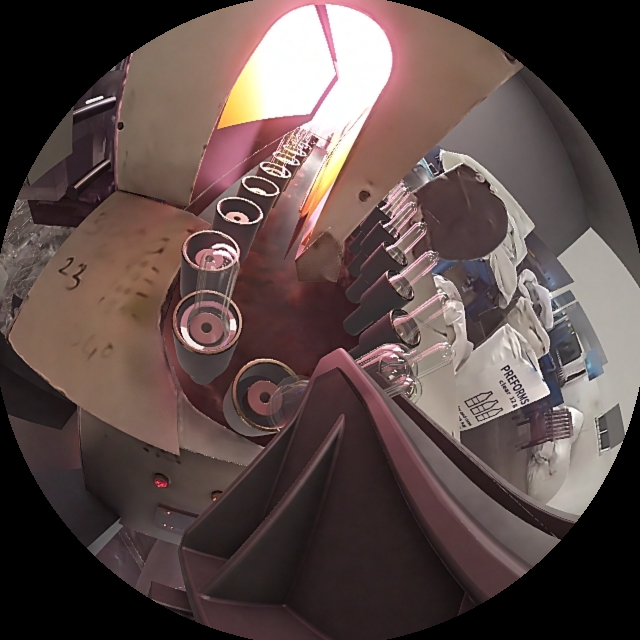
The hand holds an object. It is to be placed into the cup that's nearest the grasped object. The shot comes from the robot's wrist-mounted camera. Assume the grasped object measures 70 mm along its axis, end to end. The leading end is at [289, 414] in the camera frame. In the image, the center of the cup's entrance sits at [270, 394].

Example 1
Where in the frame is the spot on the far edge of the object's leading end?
[307, 403]

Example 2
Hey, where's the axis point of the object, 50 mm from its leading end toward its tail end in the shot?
[367, 381]

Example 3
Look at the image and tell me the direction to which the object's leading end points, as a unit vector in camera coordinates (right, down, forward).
[-0.59, 0.51, 0.62]

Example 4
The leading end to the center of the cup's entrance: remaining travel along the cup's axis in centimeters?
0.42 cm

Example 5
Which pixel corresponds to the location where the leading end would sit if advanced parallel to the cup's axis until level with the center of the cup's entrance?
[286, 415]

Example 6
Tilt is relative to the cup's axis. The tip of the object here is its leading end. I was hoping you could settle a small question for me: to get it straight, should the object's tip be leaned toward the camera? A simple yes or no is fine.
No

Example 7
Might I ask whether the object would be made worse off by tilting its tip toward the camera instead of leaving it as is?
Yes

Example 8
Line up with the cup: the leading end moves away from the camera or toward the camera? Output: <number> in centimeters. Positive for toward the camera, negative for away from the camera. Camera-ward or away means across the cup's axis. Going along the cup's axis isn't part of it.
0.22

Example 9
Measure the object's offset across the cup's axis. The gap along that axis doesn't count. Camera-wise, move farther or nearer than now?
Nearer
